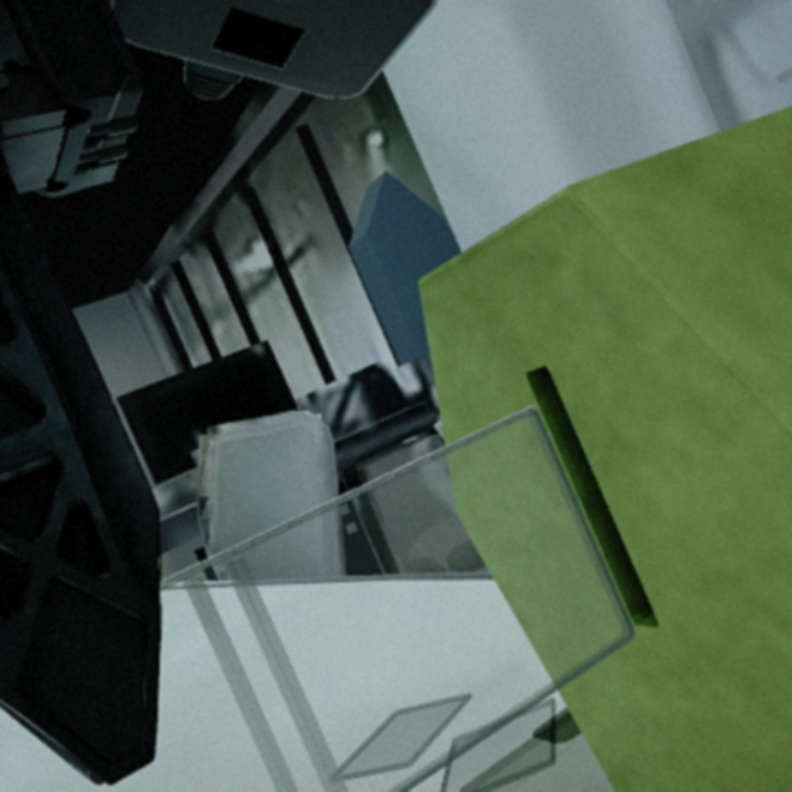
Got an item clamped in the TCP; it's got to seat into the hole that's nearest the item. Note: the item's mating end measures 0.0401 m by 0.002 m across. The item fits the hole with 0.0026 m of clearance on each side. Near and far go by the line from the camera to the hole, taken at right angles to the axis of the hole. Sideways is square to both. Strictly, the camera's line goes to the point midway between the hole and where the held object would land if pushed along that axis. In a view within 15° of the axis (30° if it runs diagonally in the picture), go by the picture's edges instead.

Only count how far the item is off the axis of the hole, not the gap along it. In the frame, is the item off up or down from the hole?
down
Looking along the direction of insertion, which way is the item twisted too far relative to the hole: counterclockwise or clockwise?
counterclockwise
